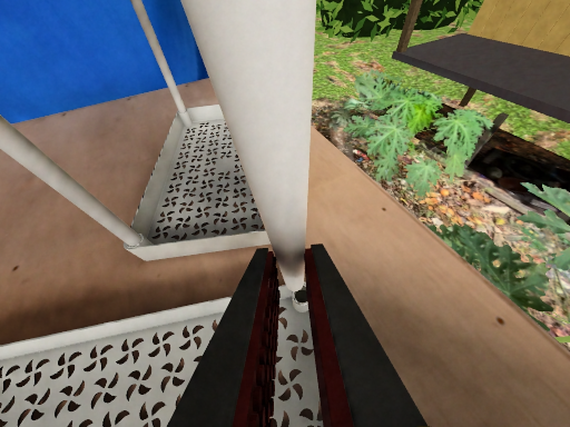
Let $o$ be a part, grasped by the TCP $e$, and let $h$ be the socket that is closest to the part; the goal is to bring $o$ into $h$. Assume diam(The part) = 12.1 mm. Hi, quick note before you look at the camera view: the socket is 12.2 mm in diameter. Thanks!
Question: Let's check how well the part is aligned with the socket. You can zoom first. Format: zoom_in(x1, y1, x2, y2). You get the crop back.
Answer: zoom_in(230, 200, 350, 320)
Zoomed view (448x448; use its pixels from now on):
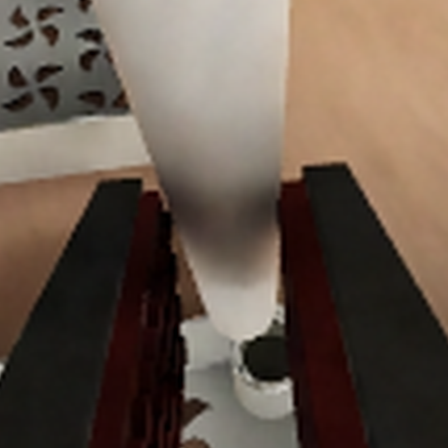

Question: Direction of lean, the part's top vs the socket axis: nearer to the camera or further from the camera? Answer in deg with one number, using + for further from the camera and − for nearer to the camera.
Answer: -8

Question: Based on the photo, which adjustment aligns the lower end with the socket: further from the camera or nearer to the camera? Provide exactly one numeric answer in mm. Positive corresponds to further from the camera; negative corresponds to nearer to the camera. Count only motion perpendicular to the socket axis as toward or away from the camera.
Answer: 1

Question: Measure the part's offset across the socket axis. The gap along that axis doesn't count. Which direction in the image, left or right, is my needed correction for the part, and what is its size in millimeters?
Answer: Right, 5 mm
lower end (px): [241, 304]
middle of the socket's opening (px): [269, 350]
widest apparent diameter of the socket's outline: 62 px
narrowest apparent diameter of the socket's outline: 58 px
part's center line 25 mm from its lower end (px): [236, 271]
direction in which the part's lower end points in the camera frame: [0.07, 0.48, 0.87]
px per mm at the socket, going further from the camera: 4.9

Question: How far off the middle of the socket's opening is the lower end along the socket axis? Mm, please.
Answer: Hard to tell from this far: about 23 to 41 mm. A closer look would help.
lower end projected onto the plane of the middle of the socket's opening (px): [244, 354]
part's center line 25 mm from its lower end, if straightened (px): [237, 247]
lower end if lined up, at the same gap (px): [271, 299]
